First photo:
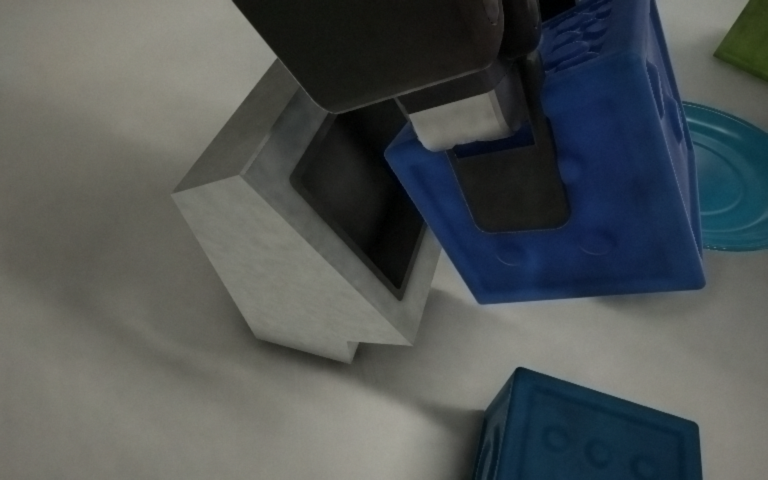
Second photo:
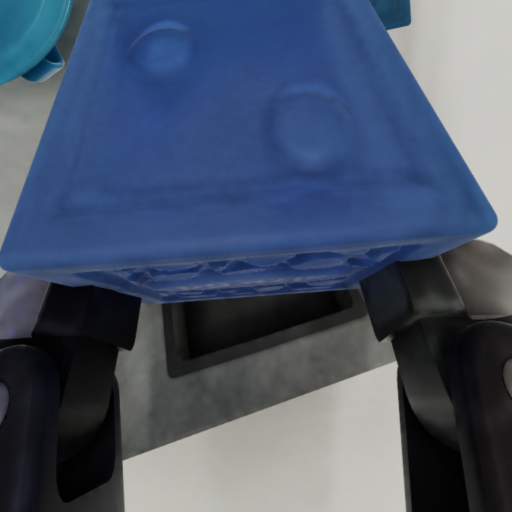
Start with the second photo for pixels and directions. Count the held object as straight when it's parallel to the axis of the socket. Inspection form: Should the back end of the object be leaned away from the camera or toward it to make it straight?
The back end should be leaned 6.0° away from the camera.
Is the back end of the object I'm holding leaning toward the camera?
Yes.
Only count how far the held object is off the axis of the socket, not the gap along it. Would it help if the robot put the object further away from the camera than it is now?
No
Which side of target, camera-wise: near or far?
Far.
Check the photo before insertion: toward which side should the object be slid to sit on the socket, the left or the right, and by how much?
The left, 3.0 mm
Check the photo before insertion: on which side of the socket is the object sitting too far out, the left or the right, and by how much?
The right, 3.0 mm
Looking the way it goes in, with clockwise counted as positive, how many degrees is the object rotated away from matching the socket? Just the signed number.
+10.9
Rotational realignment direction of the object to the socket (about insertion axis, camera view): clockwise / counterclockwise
counterclockwise
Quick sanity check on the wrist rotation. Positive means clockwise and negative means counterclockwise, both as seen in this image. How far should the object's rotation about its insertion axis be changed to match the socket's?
-10.9°
